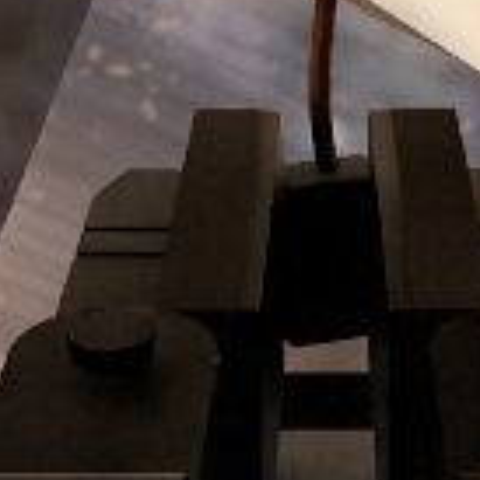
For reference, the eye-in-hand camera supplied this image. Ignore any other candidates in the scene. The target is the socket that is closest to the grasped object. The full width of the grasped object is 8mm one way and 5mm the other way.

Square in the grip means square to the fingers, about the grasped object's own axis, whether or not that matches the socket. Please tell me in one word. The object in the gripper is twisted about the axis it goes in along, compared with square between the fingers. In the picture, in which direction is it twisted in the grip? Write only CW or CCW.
CCW

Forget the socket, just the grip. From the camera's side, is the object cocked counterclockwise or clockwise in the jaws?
counterclockwise

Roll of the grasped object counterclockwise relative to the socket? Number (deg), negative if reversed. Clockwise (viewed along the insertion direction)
19.0

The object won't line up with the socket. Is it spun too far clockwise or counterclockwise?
It's spun 19.0° too far counterclockwise.

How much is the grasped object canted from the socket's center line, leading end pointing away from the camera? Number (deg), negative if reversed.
-5.2

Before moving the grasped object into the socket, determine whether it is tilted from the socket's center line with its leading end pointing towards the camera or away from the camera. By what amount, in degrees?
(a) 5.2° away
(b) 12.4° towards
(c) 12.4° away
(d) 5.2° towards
d

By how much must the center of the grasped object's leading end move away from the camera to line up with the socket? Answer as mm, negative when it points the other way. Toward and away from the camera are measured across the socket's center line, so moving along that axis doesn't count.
0.0

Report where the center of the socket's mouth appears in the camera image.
(315, 400)

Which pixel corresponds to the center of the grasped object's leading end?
(328, 329)

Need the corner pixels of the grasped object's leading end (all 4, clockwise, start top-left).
(272, 322), (365, 308), (385, 335), (290, 350)

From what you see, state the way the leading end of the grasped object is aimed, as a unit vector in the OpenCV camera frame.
[0.00, 0.96, 0.28]

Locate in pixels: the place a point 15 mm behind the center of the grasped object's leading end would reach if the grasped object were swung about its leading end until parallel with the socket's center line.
(326, 164)

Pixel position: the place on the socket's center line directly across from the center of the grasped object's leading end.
(314, 329)

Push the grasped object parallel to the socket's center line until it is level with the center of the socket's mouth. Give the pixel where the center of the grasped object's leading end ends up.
(329, 400)
